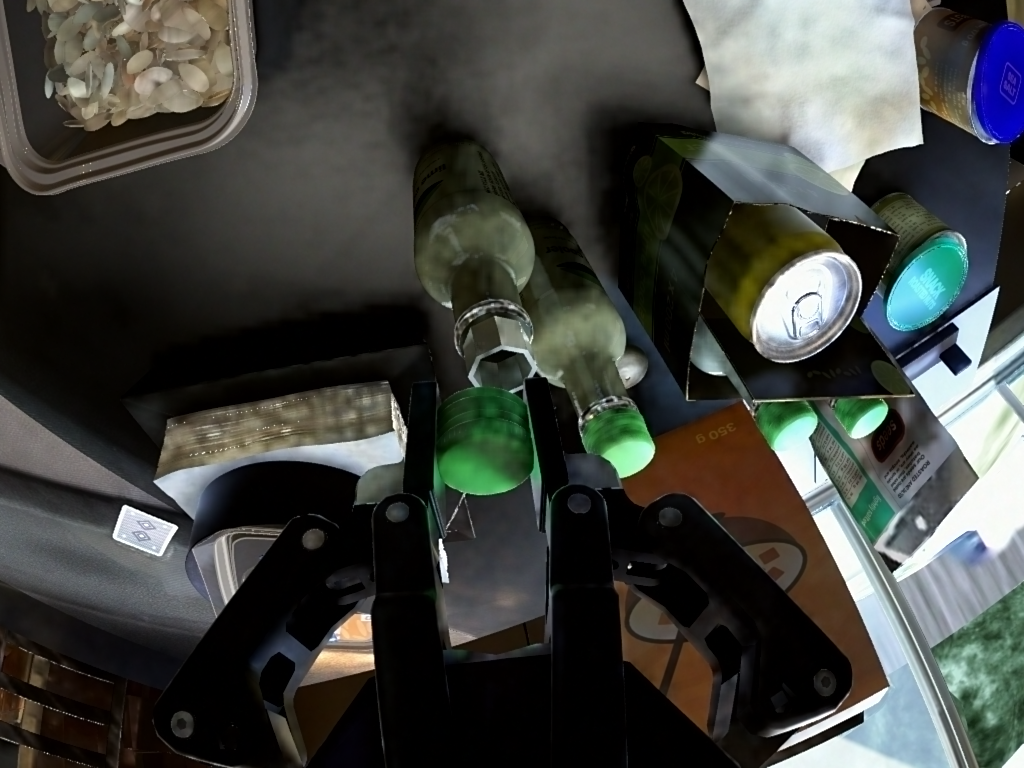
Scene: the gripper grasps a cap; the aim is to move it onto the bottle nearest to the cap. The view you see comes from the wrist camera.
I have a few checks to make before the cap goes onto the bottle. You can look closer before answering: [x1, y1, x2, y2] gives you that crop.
[330, 270, 560, 500]
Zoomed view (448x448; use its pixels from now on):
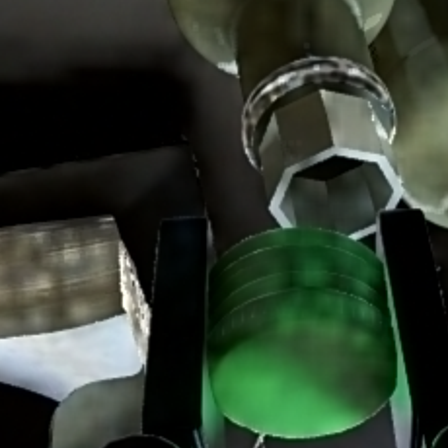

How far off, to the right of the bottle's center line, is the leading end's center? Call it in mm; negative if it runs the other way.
-8

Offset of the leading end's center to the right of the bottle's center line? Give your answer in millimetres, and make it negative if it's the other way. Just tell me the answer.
-8

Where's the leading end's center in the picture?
(297, 287)

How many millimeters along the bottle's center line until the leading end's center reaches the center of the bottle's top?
17 mm

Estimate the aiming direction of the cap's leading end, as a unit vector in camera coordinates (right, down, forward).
[-0.08, -0.68, 0.73]

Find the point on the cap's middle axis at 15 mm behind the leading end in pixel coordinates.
(301, 372)

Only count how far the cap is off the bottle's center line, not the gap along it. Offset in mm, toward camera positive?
1 mm

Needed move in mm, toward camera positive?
-1 mm

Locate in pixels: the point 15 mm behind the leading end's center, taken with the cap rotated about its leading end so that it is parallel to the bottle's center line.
(313, 373)

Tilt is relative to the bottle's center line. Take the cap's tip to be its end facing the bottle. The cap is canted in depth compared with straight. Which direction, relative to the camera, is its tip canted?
Away from the camera

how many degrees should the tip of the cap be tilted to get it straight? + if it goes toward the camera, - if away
+1.8°

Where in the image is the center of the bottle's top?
(337, 198)

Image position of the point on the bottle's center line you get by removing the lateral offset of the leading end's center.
(357, 280)

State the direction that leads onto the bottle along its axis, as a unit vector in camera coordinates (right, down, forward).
[-0.18, -0.69, 0.71]

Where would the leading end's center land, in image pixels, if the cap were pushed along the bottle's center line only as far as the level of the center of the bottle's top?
(281, 204)

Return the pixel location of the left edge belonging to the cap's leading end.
(206, 300)

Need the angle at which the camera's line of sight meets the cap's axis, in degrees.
46.7 deg

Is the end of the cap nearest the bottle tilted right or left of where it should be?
right

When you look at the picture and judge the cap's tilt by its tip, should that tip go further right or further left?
The tip should go further left.
